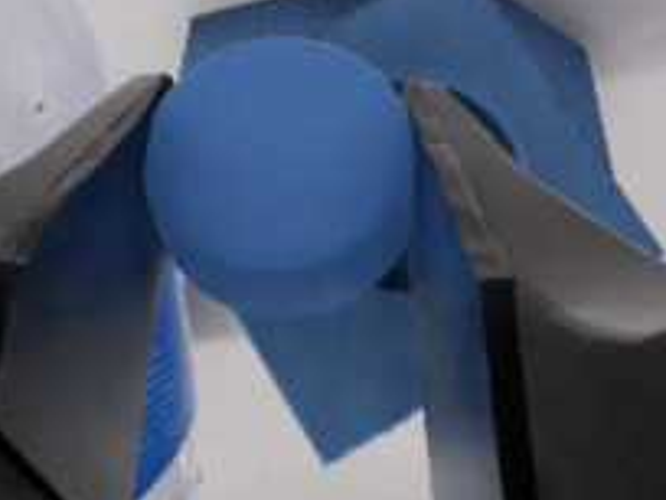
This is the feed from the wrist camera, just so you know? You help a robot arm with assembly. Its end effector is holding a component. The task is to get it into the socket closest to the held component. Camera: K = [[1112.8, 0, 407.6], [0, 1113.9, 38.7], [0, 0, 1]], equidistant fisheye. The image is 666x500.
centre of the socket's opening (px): (410, 175)
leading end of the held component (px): (286, 196)
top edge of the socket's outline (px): (410, 64)
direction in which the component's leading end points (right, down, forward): [0.00, 0.57, 0.82]
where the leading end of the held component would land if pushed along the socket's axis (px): (305, 246)
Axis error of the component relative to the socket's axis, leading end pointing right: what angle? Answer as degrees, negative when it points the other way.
+1
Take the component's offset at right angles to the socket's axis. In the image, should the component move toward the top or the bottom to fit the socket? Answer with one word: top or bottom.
top
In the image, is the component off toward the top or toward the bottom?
Bottom
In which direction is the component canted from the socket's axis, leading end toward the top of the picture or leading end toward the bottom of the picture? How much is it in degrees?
13° down
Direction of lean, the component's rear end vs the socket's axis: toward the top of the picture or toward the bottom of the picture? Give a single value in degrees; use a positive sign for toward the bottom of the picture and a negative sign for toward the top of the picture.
-13
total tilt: 13°
